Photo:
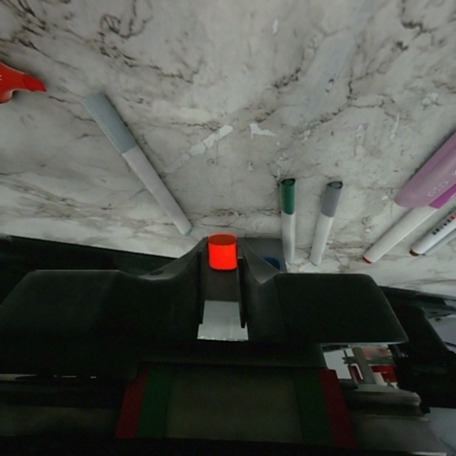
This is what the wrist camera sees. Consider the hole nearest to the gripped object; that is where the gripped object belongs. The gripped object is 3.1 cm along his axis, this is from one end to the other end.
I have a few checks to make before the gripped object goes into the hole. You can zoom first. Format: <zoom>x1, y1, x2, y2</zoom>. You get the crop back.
<zoom>180, 210, 280, 310</zoom>
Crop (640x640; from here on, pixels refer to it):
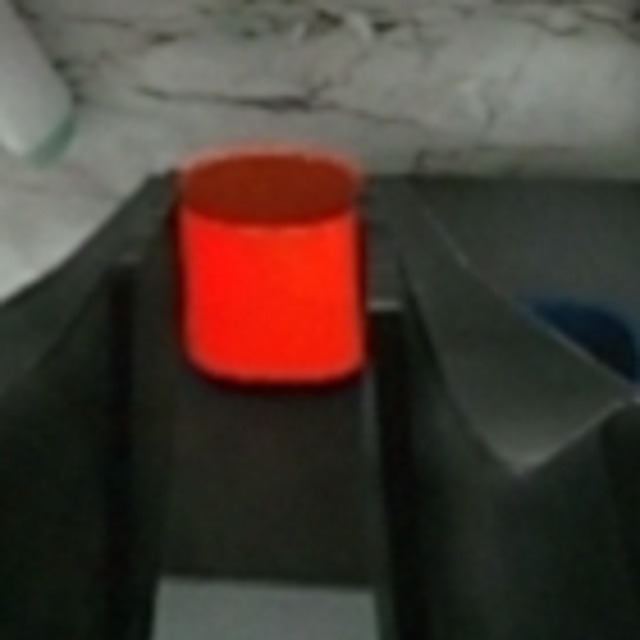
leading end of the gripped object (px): x=279, y=333
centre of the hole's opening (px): x=278, y=343
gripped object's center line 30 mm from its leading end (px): x=270, y=190
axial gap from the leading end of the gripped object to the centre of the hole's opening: 8.7 mm
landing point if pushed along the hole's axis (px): x=282, y=362
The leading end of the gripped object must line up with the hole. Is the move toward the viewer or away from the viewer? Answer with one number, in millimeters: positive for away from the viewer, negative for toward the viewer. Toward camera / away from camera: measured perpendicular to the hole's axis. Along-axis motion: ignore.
3.5
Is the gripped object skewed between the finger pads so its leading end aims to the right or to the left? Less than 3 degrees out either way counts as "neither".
neither
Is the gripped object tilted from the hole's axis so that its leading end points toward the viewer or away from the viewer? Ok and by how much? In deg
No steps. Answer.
toward, 7 degrees
